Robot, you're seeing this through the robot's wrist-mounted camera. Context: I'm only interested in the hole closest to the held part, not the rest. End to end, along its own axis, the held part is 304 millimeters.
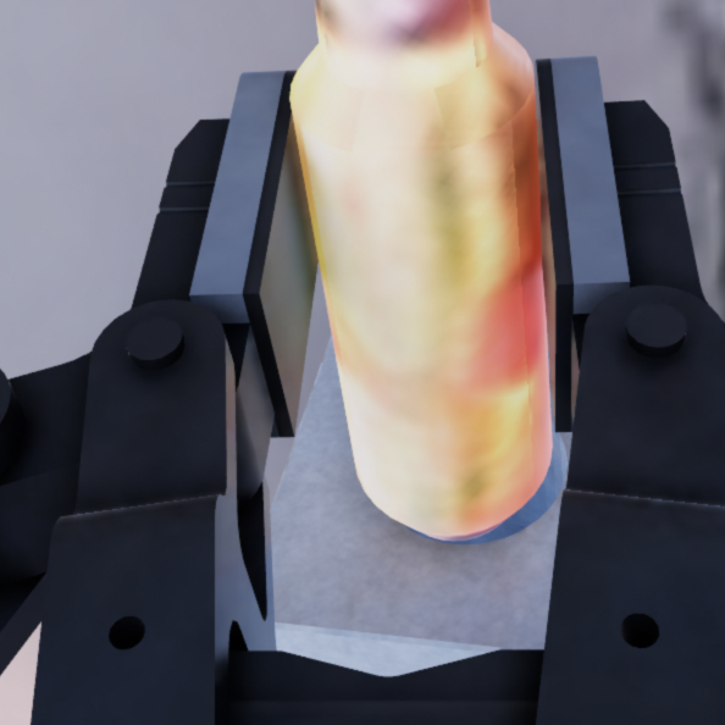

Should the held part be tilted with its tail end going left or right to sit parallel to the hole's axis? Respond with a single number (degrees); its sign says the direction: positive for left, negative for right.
1

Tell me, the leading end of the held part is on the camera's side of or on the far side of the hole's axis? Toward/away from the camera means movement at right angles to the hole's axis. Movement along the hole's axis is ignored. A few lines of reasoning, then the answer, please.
Leading end at [457, 487], hole at [470, 463]
Gap along the axis ≈ 8.5 mm
Pushed straight in, it lands at [462, 524]
Its miss has a component of 59.1 px towards the camera
Scale that way ≈ 5.09 px/mm
Offset = 59.1 / 5.09 = 11.6 mm
Final answer: camera's side

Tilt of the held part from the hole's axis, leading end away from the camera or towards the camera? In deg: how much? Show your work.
Leading end at [457, 487]
50 mm back along its center line: [430, 232]
If it were straight, that would be at [418, 220]
The difference has a component of 13.2 px towards the camera
At about 5.17 px/mm, that's 13.2 / 5.17 = 2.6 mm
Its tail end leans asin(2.6 / 50) = 3° that way, so its leading end points away from the camera
Final answer: 3 degrees away

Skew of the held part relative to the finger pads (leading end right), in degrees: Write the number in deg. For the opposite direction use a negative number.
1

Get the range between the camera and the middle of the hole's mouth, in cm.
19.7 cm

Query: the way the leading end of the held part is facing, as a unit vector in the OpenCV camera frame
[0.10, 0.73, 0.68]

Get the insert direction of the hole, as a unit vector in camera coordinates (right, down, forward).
[0.12, 0.76, 0.64]

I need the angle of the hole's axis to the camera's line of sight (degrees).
41

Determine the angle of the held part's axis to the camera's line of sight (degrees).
37
